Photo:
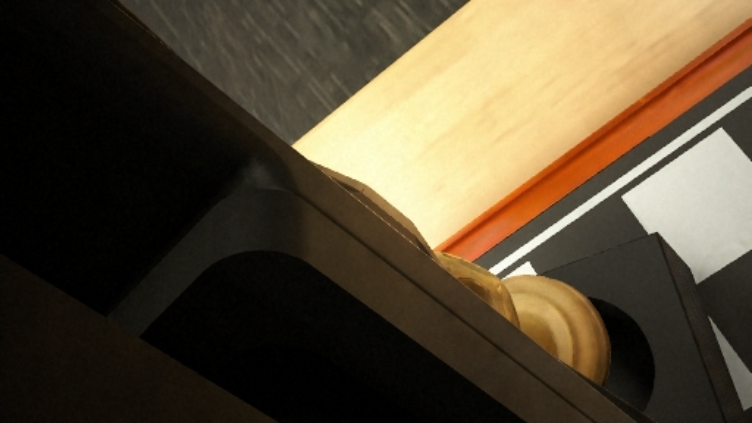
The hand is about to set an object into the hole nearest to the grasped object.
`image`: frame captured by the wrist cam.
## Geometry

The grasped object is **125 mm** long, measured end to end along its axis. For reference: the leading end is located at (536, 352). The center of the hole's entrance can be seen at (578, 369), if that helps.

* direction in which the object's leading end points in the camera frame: [0.53, 0.21, 0.82]
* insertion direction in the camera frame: [0.52, 0.28, 0.81]
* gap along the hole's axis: 0.0331 m
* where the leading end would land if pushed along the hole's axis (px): (578, 368)

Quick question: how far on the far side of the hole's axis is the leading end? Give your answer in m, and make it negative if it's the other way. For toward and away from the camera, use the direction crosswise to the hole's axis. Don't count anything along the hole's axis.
-0.0001

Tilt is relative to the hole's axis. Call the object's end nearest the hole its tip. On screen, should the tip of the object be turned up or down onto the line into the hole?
down

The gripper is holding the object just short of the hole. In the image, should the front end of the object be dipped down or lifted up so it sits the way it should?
down
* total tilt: 4 degrees
